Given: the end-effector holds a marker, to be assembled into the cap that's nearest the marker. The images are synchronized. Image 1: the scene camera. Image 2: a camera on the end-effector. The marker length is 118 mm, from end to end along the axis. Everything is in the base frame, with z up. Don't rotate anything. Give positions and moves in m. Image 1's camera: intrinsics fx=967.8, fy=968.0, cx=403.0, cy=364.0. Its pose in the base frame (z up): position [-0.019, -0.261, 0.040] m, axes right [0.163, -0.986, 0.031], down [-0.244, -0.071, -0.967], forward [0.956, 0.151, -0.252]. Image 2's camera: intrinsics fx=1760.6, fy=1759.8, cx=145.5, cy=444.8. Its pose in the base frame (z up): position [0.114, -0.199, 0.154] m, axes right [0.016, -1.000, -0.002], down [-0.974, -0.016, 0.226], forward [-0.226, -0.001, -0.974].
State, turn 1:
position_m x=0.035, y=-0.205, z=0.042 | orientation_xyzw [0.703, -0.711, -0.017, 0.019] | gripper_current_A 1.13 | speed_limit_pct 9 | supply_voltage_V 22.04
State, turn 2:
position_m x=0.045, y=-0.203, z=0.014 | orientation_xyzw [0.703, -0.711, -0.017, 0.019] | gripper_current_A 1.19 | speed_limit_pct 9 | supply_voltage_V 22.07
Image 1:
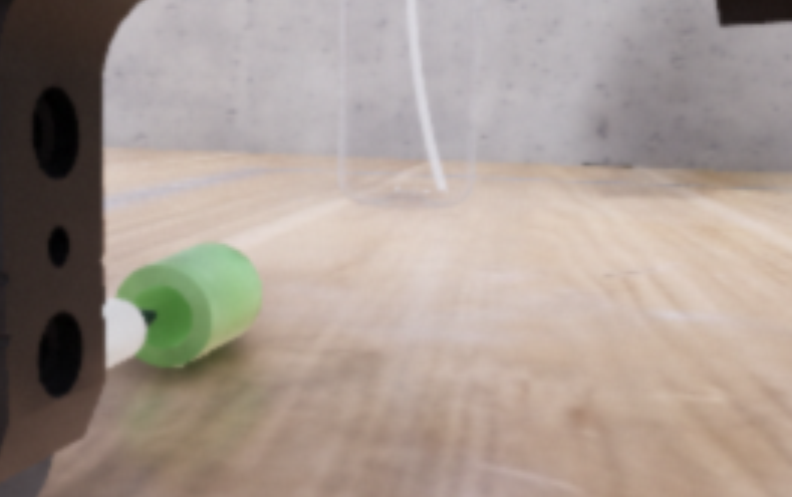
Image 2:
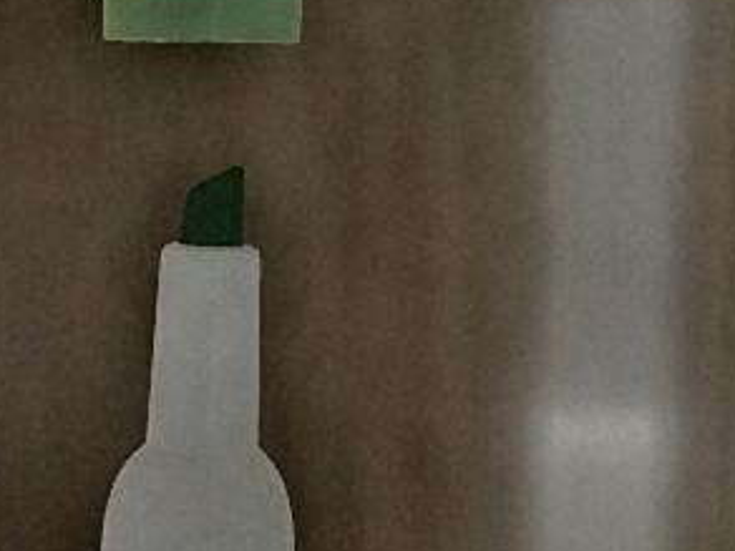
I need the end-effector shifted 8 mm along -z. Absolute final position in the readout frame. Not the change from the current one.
x=0.045, y=-0.203, z=0.006
